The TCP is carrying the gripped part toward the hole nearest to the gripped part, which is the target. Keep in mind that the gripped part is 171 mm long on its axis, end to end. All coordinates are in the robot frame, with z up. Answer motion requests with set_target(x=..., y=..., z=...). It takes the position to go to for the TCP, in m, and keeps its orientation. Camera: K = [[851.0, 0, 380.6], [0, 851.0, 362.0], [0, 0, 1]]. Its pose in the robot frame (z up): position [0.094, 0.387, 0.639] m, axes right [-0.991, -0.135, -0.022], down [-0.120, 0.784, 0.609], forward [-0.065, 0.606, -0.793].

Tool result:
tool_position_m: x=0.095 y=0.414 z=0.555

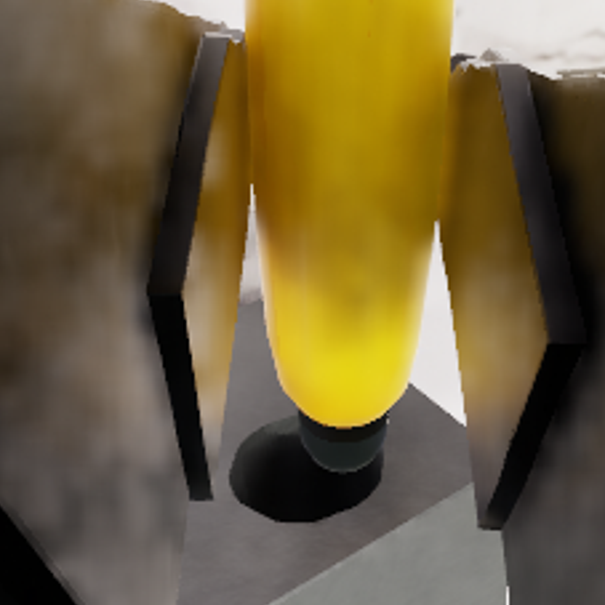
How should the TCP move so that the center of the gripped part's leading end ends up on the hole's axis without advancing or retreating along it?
set_target(x=0.101, y=0.415, z=0.552)

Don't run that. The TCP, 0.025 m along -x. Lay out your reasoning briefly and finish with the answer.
Now at x=0.095 y=0.414 z=0.555
Move by x=-0.025 y=0.000 z=0.000
x: 0.095 - 0.025 = 0.070
y: 0.414 + 0.000 = 0.414
z: 0.555 + 0.000 = 0.555
Final answer: set_target(x=0.070, y=0.414, z=0.555)
